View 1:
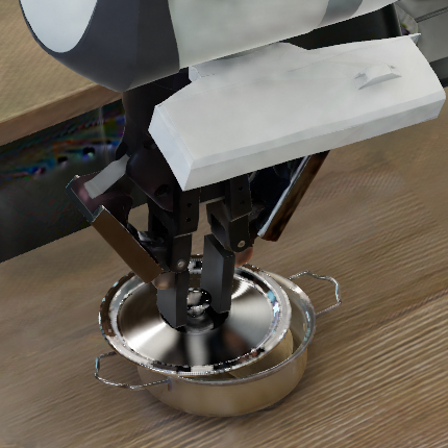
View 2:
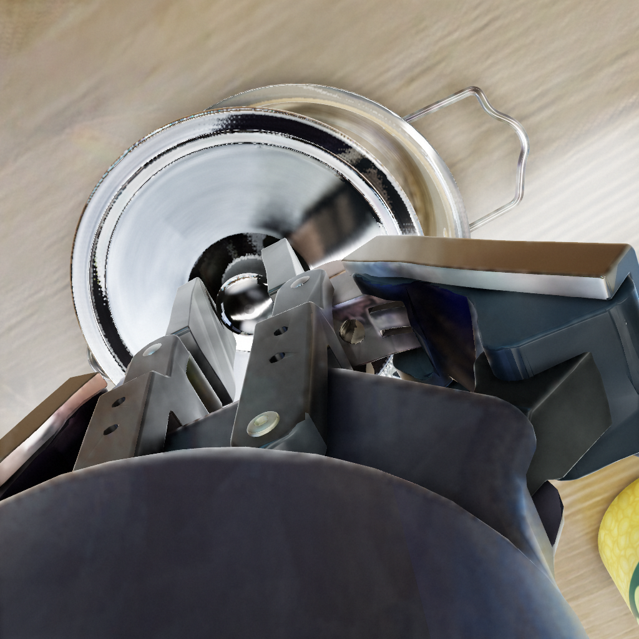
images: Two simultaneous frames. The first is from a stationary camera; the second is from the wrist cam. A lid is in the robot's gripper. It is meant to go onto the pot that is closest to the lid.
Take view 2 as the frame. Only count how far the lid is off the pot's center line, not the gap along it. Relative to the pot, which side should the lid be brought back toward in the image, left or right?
Right
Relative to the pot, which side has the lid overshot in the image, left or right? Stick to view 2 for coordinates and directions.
Left
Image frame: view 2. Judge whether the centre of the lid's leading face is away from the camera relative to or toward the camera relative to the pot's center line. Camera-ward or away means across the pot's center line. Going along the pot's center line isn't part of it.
away
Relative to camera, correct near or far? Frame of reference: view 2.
Near
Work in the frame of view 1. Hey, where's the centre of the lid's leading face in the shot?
(195,318)
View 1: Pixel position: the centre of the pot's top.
(220,321)
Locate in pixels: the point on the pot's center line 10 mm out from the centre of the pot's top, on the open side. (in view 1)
(219,305)
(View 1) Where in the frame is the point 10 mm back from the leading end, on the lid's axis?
(194,302)
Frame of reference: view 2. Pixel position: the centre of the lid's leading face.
(252,289)
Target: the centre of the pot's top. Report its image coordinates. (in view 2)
(299,265)
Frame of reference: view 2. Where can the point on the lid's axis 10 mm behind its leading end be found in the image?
(250,302)
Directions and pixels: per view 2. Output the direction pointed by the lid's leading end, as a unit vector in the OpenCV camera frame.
[-0.03, -0.38, 0.92]
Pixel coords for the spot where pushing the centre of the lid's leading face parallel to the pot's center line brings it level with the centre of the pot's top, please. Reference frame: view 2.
(254,281)
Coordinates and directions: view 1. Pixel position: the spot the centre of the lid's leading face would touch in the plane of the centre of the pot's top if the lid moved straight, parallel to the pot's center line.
(195,328)
